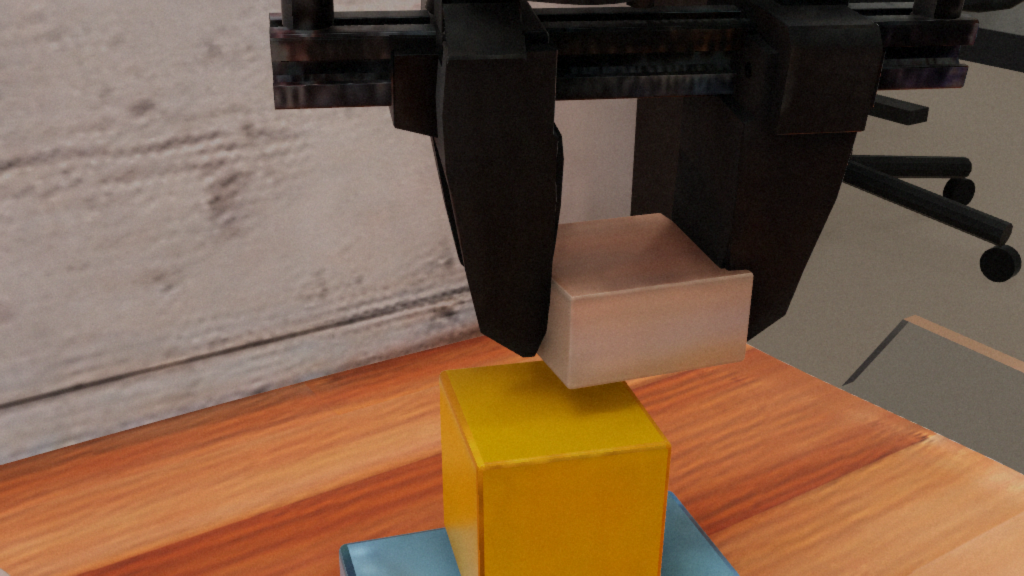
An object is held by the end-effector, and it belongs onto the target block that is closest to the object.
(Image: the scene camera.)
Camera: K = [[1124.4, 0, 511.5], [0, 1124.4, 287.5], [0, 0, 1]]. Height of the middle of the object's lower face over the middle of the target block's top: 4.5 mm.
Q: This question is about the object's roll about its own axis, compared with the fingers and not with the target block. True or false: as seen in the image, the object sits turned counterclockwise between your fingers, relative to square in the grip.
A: True
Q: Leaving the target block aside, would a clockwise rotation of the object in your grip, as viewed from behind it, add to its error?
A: No
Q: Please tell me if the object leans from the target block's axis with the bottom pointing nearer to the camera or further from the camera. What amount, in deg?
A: Nearer, 1 deg
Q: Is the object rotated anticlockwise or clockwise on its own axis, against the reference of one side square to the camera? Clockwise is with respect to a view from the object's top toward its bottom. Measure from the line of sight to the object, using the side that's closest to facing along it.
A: Anticlockwise
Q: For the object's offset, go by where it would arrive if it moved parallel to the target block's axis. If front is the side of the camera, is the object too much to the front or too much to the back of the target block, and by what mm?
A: Too much to the back, 14.8 mm.
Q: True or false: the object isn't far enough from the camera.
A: False
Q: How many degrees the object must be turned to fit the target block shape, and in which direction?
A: 7° clockwise
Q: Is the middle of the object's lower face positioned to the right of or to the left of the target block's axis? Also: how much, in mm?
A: Right, 9.9 mm
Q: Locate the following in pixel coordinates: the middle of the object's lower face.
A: (616, 336)
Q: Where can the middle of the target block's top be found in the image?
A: (548, 403)
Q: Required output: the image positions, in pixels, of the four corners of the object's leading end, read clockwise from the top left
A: (497, 313), (656, 292), (746, 362), (567, 391)
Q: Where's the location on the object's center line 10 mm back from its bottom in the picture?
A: (619, 278)
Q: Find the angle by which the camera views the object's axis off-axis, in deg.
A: 66 deg
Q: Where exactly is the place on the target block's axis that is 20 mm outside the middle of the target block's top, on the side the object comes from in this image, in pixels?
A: (552, 280)
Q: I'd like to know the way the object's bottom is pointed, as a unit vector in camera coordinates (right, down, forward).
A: [-0.01, 0.93, 0.38]
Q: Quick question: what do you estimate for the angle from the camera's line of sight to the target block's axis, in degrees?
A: 61 deg
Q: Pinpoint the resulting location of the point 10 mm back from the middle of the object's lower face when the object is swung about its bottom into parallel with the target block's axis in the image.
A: (619, 278)
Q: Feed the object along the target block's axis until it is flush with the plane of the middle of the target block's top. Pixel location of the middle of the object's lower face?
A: (614, 362)
